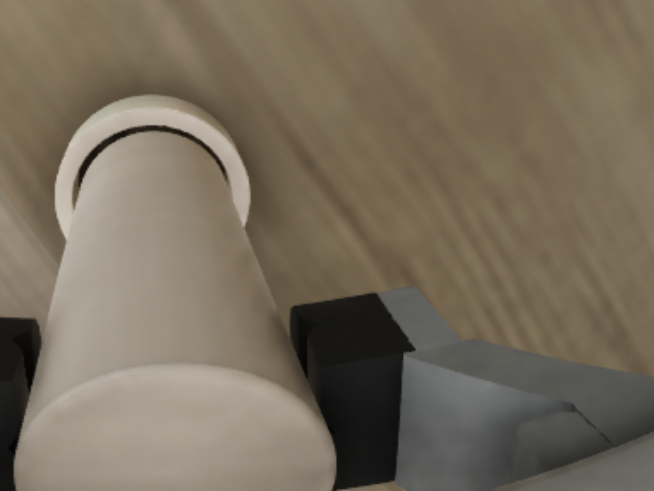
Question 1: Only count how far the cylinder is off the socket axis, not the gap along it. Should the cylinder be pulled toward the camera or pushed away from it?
pushed

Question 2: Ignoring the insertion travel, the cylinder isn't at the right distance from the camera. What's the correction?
Move it farther from the camera.
